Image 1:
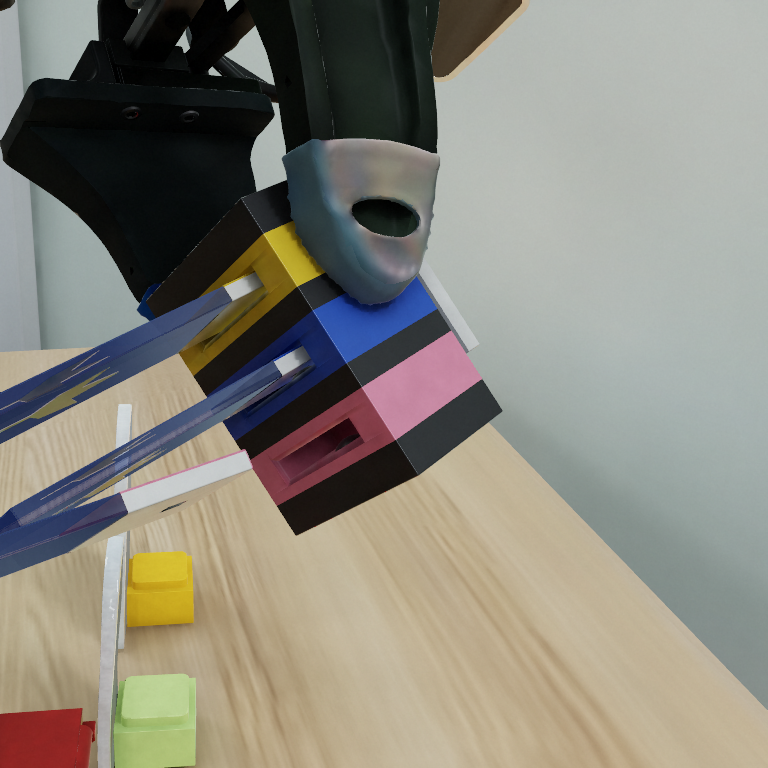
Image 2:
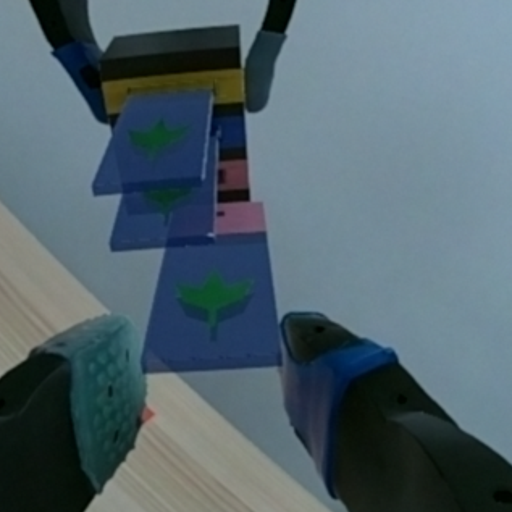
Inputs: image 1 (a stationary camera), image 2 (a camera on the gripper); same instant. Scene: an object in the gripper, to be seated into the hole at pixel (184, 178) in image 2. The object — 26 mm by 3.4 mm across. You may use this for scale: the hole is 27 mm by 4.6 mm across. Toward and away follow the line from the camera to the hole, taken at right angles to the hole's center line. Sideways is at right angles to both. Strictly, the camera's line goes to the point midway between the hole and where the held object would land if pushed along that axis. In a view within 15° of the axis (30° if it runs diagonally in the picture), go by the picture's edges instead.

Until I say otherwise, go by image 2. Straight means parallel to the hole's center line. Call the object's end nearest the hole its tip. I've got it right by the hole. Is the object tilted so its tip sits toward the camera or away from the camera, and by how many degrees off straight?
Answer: Tip away from the camera, 11°

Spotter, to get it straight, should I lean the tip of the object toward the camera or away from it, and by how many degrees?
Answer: Toward the camera, 11°

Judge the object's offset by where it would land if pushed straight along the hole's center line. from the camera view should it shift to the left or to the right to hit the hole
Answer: to the left

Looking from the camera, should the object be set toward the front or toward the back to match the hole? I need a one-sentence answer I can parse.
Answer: It should be set toward the back.
